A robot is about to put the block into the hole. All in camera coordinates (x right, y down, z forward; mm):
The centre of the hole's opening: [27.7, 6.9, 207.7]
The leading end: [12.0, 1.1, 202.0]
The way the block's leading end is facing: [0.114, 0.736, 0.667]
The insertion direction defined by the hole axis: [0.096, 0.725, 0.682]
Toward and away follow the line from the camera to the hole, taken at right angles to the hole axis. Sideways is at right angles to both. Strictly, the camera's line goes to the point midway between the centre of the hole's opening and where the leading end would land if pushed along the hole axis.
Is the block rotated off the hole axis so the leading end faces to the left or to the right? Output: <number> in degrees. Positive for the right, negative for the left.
1
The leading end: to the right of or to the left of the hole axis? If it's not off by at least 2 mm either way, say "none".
left
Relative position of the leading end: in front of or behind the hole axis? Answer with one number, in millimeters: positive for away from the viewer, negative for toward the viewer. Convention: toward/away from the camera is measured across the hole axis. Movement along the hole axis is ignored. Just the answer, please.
-1
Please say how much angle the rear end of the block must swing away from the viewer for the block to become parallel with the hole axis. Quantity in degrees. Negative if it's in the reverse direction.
-1
